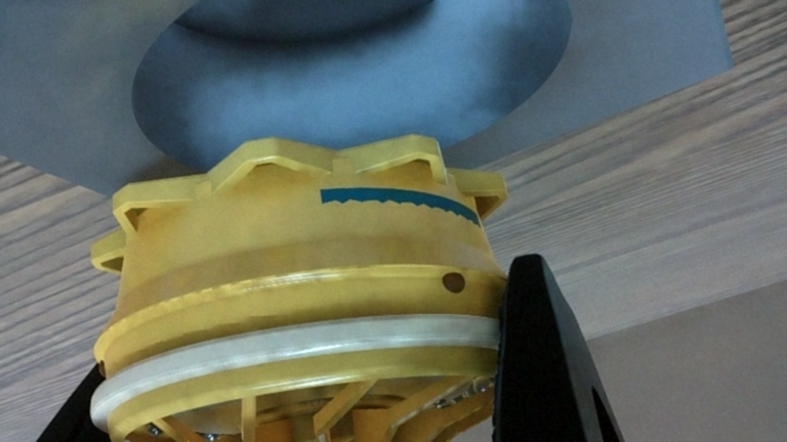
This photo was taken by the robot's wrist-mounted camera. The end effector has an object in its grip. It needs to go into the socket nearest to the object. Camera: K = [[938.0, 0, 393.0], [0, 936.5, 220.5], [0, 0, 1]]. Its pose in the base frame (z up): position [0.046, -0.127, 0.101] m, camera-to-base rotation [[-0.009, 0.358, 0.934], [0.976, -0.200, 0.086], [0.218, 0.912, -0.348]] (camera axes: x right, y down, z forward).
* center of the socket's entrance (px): (358, 83)
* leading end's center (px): (302, 222)
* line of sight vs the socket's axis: 61.0°
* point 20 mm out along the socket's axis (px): (394, 235)
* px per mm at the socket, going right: 8.3
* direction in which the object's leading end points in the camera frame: [-0.15, -0.93, 0.35]
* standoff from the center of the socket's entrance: 12 mm
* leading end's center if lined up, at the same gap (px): (380, 174)
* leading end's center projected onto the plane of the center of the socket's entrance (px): (285, 135)

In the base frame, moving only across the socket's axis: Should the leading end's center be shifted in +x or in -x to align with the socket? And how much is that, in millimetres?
10 mm -x

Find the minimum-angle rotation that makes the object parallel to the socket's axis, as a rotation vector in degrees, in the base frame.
[-4, 0, 0]

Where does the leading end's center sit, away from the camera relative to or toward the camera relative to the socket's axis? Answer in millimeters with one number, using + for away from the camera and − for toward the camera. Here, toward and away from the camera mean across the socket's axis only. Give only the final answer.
10

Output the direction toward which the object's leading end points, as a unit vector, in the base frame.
[-0.01, 0.07, -1.00]

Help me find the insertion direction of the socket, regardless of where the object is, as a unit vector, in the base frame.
[0.00, 0.00, -1.00]

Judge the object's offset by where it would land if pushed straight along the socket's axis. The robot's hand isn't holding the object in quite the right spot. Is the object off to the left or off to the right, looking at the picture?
It's off to the left.
